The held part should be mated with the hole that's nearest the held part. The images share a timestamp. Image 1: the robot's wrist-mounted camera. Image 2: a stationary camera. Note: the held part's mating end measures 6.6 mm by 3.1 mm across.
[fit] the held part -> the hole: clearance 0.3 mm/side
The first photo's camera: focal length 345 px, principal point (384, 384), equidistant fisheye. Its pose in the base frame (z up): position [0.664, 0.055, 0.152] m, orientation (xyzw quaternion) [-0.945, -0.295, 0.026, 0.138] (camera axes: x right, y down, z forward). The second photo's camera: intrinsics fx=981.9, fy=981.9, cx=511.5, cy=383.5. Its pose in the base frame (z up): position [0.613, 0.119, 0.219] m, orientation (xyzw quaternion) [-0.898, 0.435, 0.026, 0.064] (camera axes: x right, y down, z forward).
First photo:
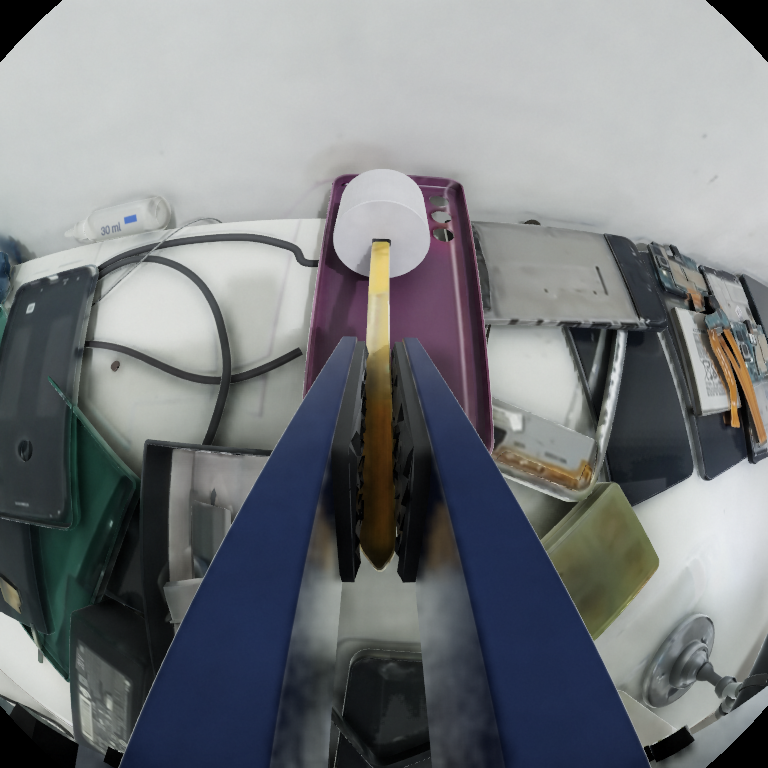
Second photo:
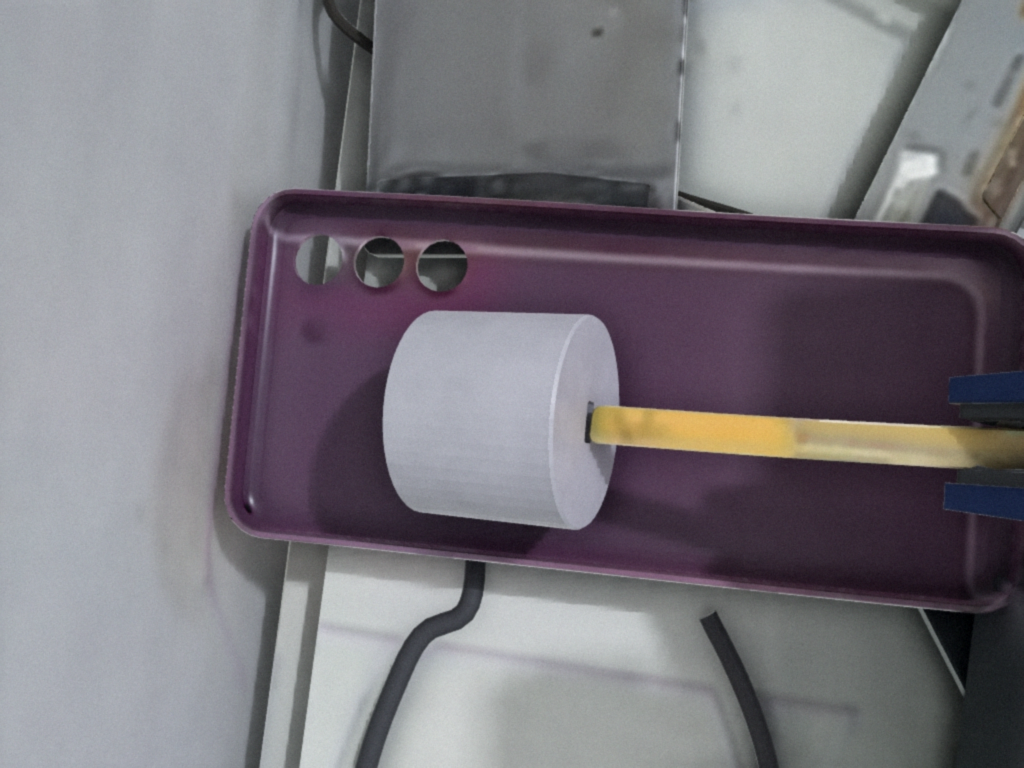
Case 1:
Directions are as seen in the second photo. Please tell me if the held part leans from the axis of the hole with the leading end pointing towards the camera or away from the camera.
away
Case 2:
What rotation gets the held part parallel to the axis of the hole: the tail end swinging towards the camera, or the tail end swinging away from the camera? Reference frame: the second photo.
away
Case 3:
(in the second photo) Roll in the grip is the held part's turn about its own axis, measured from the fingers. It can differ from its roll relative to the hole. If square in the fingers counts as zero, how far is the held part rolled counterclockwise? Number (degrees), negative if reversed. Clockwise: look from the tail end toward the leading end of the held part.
5
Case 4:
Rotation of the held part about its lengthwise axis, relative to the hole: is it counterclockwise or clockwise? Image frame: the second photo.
counterclockwise
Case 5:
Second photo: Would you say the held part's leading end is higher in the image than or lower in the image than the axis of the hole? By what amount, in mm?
lower, 0.3 mm
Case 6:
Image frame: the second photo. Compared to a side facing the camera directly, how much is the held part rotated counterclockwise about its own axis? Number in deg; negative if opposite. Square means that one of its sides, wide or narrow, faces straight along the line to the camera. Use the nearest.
3
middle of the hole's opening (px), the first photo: (381, 242)
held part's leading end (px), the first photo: (380, 244)
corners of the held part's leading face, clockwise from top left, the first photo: (372, 241), (388, 240), (389, 246), (372, 247)
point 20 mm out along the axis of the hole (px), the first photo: (380, 275)
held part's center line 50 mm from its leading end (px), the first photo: (378, 331)
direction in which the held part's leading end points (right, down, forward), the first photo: [0.00, -0.78, 0.63]
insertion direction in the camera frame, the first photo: [0.01, -0.85, 0.53]
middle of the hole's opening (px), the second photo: (589, 422)
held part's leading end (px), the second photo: (592, 424)
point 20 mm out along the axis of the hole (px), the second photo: (703, 430)
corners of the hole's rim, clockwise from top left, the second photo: (587, 400), (594, 402), (590, 443), (584, 442)
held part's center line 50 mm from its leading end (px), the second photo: (897, 443)
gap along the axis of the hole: 0.4 mm
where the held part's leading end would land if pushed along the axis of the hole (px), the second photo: (589, 424)
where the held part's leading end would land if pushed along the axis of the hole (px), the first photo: (380, 243)
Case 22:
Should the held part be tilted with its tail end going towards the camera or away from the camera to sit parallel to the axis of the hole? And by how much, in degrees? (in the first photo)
away, 7°
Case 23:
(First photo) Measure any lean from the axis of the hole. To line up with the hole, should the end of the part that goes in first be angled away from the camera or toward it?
toward
